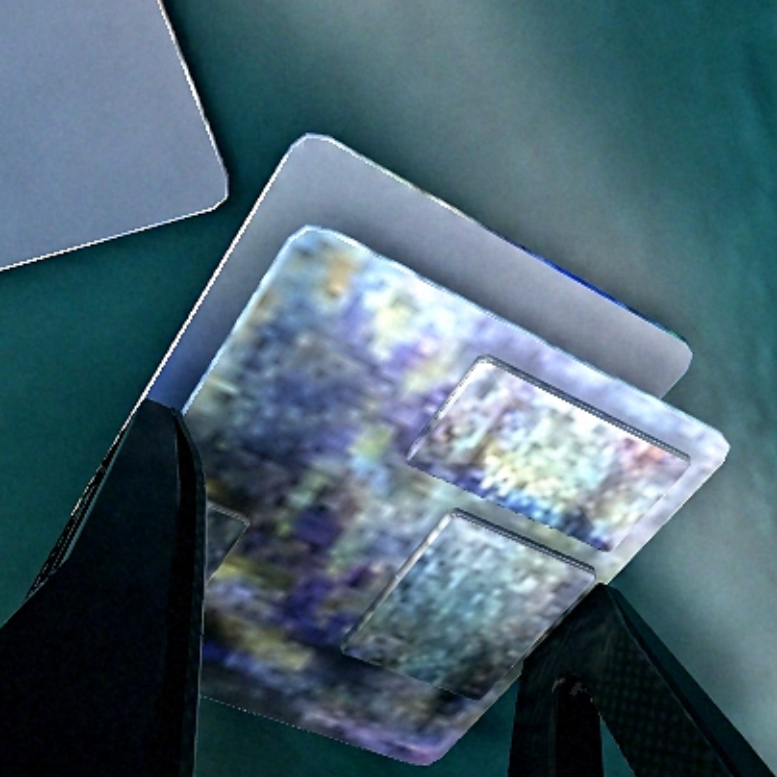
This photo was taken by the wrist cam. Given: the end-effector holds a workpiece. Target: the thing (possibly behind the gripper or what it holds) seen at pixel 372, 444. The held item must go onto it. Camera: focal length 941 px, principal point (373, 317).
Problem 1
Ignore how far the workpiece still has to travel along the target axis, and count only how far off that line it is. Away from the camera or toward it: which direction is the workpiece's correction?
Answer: Toward the camera.
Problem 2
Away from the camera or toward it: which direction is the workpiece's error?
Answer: Away from the camera.
